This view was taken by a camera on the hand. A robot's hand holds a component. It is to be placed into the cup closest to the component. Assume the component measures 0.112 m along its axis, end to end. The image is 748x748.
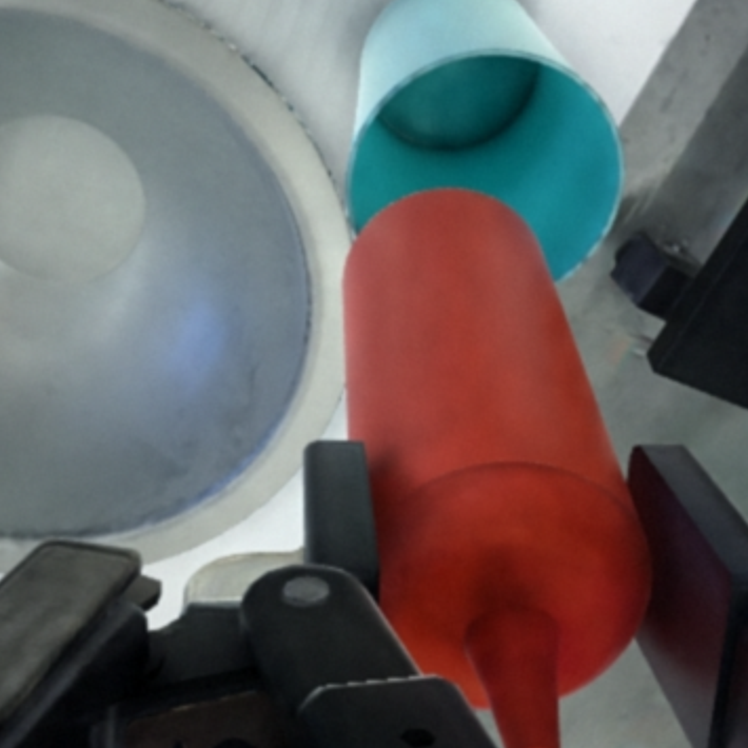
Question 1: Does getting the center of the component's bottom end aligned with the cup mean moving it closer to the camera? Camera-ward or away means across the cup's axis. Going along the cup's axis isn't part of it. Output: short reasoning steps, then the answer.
Leading end at (442, 279), cup at (484, 186)
Gap along the axis ≈ 15.9 mm
Pushed straight in, it lands at (434, 239)
Its miss has a component of 38.7 px farther from the camera
Scale that way ≈ 5.15 px/mm
Offset = 38.7 / 5.15 = 7.5 mm
Answer: Yes
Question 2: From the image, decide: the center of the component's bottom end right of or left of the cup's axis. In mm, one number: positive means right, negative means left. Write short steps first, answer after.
Leading end at (442, 279), cup at (484, 186)
Gap along the axis ≈ 15.9 mm
Pushed straight in, it lands at (434, 239)
Its miss has a component of 60.6 px left
Scale that way ≈ 5.71 px/mm
Offset = 60.6 / 5.71 = 10.6 mm
Answer: -10.6
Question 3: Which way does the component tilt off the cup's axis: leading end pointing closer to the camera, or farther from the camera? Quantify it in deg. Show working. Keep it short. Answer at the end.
Leading end at (442, 279)
50 mm back along its center line: (472, 435)
If it were straight, that would be at (473, 440)
The difference has a component of 4.8 px closer to the camera
At about 6.01 px/mm, that's 4.8 / 6.01 = 0.8 mm
Its tail end leans asin(0.8 / 50) = 1° that way, so its leading end points farther from the camera
Answer: Farther, 1°
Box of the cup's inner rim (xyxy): [351, 55, 618, 305]
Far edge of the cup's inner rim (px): (510, 301)
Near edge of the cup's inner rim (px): (455, 60)
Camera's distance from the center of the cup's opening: 24.6 cm
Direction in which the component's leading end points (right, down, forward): [0.03, -0.52, 0.85]
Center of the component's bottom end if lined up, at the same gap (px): (495, 224)
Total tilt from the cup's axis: 1°
